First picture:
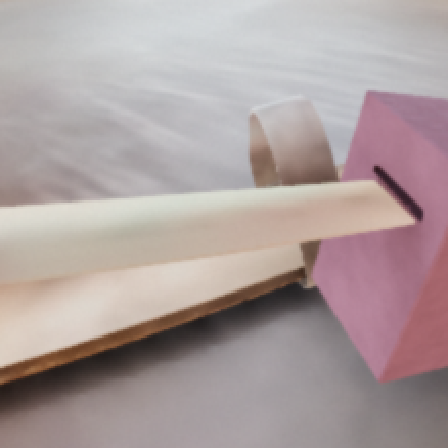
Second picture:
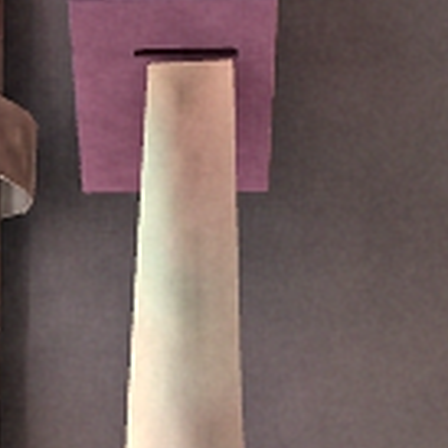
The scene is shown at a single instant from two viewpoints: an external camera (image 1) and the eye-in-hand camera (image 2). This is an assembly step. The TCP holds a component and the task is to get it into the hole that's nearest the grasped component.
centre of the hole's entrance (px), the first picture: (397, 189)
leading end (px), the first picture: (394, 200)
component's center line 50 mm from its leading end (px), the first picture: (46, 237)
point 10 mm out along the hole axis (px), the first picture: (341, 190)
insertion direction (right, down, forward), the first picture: [0.86, 0.00, 0.51]
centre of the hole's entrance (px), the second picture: (186, 52)
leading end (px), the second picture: (190, 62)
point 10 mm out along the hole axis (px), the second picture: (185, 106)
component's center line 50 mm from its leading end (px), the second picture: (188, 370)
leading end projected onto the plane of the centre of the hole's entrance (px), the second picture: (190, 59)
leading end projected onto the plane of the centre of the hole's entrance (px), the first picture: (396, 200)

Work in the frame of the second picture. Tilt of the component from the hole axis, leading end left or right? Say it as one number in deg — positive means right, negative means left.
-0.3

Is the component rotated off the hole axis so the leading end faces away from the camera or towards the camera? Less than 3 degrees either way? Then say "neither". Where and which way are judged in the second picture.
towards

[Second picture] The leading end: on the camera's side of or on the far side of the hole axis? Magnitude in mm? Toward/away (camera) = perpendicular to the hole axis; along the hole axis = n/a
far side, 1.5 mm

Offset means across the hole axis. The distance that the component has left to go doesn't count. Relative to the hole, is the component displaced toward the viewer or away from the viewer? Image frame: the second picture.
Away from the viewer

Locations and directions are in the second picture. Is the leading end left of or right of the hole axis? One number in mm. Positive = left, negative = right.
-0.7

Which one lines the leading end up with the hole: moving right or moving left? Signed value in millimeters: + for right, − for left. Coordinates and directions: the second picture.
-0.7
